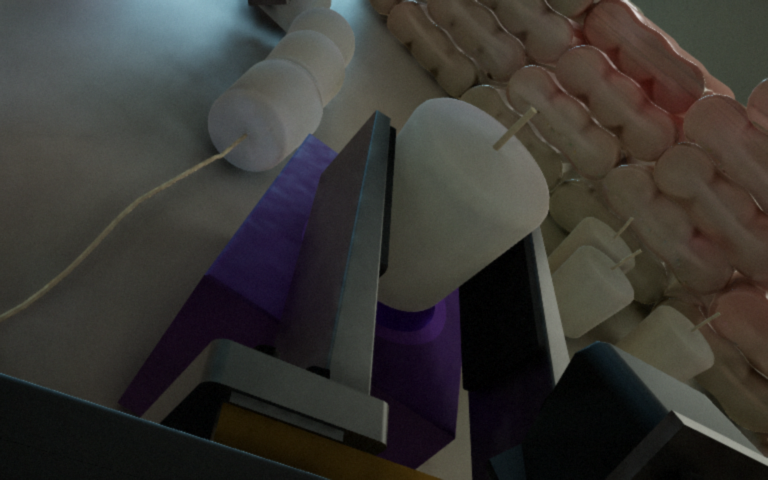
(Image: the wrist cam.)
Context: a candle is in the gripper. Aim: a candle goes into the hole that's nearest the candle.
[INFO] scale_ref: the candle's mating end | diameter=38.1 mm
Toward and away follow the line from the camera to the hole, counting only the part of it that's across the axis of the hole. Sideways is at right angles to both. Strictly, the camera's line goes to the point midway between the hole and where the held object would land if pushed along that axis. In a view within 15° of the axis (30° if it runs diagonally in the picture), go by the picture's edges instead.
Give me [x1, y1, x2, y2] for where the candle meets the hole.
[170, 60, 560, 450]
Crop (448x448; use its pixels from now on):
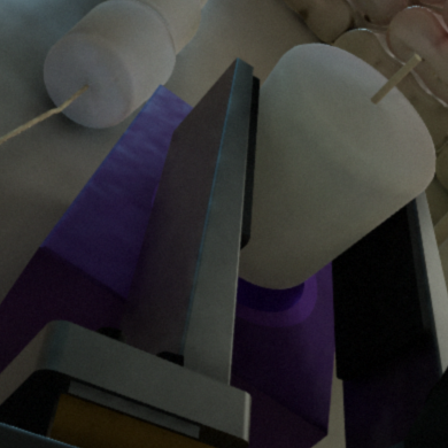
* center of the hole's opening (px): (238, 243)
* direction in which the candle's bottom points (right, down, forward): [-0.53, 0.58, 0.62]
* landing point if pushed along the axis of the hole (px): (241, 240)
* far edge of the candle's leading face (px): (280, 198)
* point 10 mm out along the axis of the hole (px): (263, 215)
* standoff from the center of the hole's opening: 4.1 mm
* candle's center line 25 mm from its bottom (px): (314, 163)

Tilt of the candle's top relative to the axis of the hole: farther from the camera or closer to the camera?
closer
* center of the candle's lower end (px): (251, 229)

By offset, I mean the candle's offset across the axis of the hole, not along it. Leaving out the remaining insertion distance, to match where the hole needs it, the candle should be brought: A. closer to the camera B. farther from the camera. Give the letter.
A

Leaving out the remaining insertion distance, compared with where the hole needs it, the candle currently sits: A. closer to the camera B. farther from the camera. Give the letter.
B
